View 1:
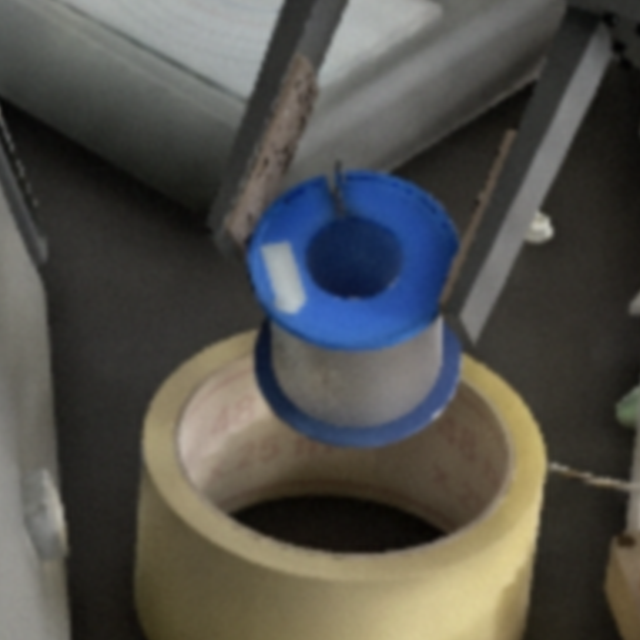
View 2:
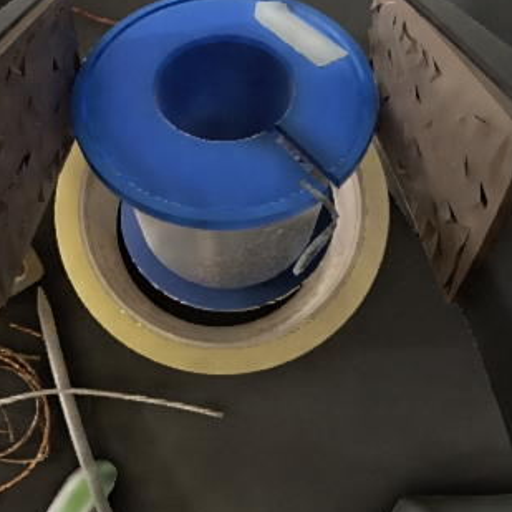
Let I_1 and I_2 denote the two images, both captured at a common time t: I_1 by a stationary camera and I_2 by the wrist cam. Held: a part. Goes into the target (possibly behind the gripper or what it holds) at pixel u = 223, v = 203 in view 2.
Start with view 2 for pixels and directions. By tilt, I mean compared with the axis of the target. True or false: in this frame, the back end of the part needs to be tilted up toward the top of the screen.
False
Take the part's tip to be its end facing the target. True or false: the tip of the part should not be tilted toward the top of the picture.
False
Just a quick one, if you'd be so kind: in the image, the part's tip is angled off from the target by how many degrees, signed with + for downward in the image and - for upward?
+19°
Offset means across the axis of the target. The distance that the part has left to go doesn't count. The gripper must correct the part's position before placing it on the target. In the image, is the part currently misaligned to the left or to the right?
To the right
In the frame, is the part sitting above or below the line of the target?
Below
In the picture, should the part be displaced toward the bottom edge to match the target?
No
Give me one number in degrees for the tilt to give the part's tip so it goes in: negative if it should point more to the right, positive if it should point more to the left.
+2°
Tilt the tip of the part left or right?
Left
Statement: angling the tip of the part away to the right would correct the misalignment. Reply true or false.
false
